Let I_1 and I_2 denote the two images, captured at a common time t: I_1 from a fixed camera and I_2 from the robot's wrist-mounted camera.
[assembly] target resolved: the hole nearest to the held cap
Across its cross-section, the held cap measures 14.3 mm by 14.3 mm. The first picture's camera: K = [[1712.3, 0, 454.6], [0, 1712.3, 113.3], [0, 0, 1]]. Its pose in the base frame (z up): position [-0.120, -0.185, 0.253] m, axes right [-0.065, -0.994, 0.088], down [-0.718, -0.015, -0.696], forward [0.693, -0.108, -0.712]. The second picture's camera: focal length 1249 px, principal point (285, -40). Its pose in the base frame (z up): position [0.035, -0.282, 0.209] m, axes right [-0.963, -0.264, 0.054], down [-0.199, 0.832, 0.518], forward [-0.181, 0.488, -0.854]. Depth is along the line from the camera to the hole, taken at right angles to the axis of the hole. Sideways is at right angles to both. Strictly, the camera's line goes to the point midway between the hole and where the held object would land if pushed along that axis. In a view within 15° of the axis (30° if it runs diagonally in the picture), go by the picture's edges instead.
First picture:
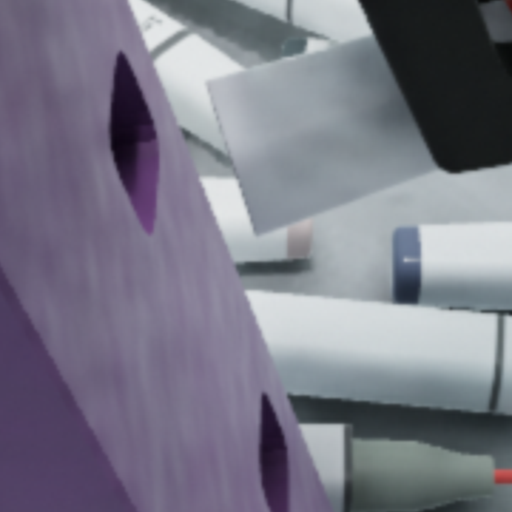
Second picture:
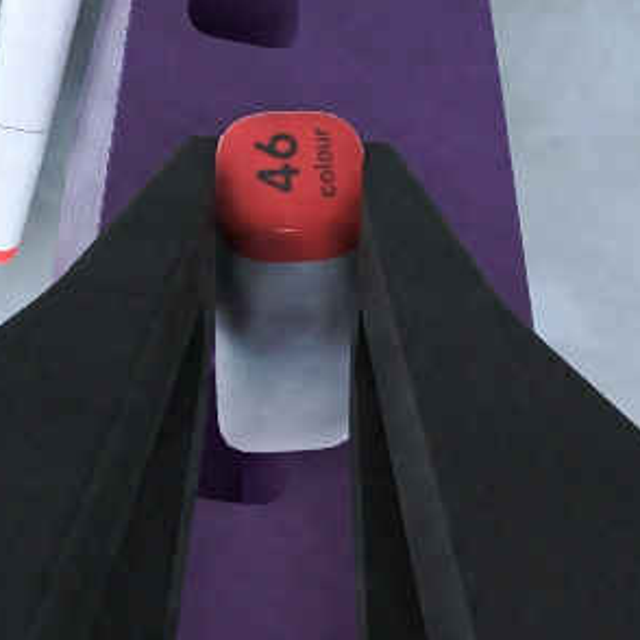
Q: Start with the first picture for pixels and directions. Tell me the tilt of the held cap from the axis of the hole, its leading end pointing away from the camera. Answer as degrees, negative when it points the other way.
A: -12
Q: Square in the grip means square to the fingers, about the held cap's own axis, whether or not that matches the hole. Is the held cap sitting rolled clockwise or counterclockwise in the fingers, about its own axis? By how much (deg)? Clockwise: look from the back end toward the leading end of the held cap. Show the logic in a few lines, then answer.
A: Across its leading end, its midline runs from (214, 112) to (246, 210)
Square in the fingers, that would run from (215, 117) to (245, 205)
So it's rolled about 6° counterclockwise
=> counterclockwise, 6°
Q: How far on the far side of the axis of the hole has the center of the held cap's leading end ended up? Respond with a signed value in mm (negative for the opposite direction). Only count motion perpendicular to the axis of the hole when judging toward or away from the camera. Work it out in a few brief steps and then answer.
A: The first picture: leading end at (230, 160), hole at (135, 143)
The second picture: leading end at (284, 385), hole at (220, 424)
Let g be the gap along the axis, d the offset away from the first picture's camera, and s the offset downward in the first picture
s ≈ 3.3 mm
In the first picture it looks 9.3 mm out along the axis: 0.97 g + 0.25 d = 9.3
In the second picture it looks 4.0 mm across the axis (right is positive): -0.93 d + 0.36 s = 4.0
Solving: g = 10.4 mm, d = -3.0 mm
=> -3.0
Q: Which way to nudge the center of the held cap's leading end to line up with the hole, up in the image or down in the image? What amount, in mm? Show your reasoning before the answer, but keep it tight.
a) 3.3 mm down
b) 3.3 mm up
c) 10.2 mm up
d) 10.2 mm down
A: Leading end at (230, 160), hole at (135, 143)
Gap along the axis ≈ 10.4 mm
Pushed straight in, it lands at (133, 175)
Its miss has a component of 31.4 px down in the image
Scale that way ≈ 9.43 px/mm
Offset = 31.4 / 9.43 = 3.3 mm
=> b
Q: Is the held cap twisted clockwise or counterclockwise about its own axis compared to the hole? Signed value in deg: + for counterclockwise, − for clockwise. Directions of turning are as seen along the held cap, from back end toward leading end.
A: 5
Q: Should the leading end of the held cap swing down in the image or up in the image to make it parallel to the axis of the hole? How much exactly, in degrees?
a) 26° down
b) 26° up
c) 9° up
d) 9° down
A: c
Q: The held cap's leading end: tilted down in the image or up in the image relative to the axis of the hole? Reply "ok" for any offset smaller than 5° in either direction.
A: down
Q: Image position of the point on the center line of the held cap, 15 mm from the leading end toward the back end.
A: (365, 116)
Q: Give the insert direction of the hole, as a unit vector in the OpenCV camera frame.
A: [-0.99, 0.16, 0.07]
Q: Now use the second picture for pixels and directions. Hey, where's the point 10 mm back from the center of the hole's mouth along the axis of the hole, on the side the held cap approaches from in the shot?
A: (242, 383)
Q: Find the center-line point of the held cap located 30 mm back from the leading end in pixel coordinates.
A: (289, 215)
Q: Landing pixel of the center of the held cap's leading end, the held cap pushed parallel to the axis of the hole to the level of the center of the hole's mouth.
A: (259, 428)
